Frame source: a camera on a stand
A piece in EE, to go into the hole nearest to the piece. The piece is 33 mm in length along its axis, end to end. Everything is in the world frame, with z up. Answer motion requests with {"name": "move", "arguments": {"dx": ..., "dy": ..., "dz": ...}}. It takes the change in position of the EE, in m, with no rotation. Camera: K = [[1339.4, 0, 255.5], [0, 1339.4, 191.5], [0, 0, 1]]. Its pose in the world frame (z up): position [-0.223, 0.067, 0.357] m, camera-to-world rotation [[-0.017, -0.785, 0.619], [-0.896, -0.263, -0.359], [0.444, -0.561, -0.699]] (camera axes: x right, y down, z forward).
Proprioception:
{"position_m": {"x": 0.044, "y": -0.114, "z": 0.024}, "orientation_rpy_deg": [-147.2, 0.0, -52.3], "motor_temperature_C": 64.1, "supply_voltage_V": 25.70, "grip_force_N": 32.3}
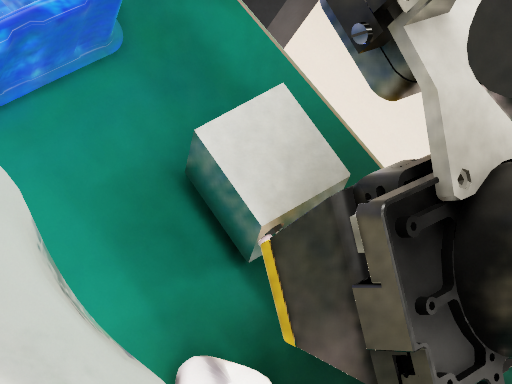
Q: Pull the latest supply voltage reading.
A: 25.70 V
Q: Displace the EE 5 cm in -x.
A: {"name": "move", "arguments": {"dx": -0.050, "dy": 0.000, "dz": 0.000}}
